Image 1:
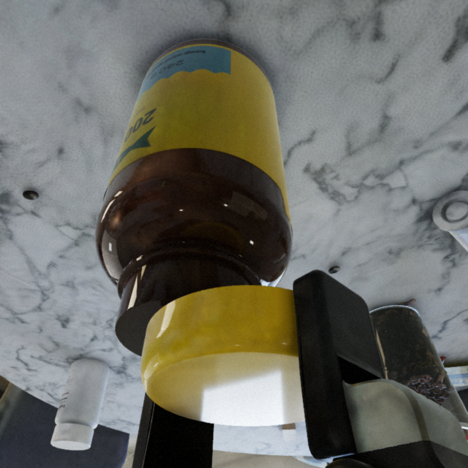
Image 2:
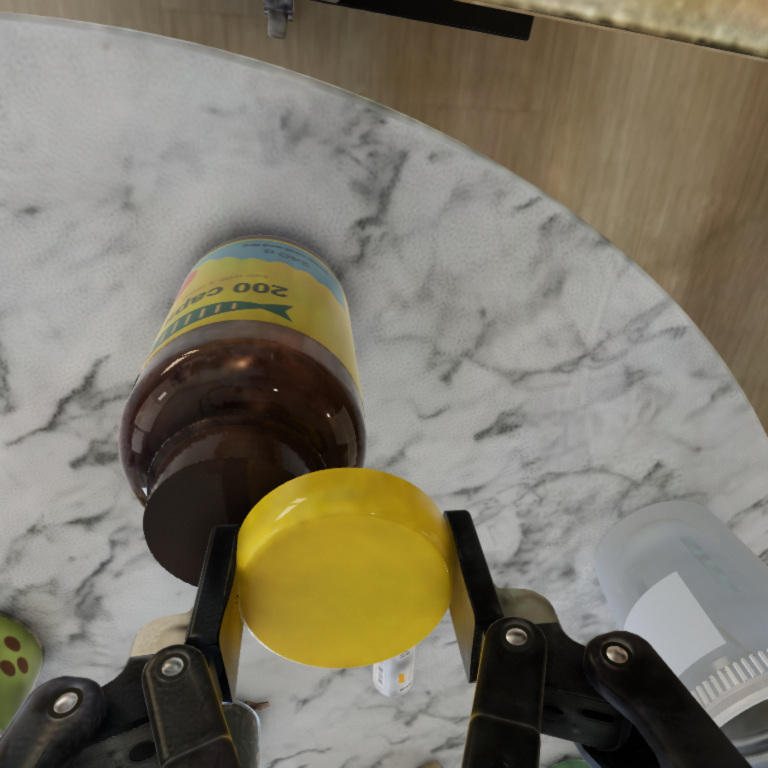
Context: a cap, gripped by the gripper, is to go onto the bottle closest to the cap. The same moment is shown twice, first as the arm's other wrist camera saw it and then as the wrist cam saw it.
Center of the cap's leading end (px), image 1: [247, 341]
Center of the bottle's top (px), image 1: [187, 337]
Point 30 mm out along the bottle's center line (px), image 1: [178, 432]
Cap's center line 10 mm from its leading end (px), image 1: [248, 377]
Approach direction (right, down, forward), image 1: [0.00, -0.74, 0.67]
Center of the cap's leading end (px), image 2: [344, 554]
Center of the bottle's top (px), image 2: [235, 530]
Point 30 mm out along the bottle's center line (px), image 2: [222, 616]
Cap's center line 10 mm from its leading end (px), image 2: [345, 582]
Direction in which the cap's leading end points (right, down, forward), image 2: [-0.10, -0.47, 0.88]
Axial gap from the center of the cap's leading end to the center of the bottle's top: 12.5 mm
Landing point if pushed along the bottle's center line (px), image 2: [341, 522]
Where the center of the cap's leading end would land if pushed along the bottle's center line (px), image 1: [247, 303]
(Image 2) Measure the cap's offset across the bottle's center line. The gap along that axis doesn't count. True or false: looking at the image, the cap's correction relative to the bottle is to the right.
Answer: False
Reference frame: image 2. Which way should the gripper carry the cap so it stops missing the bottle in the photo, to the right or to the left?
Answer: It should carry it to the left.
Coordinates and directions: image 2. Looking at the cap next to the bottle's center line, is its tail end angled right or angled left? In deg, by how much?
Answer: 1° left
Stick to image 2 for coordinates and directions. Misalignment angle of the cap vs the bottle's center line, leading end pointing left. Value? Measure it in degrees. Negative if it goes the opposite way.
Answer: -1
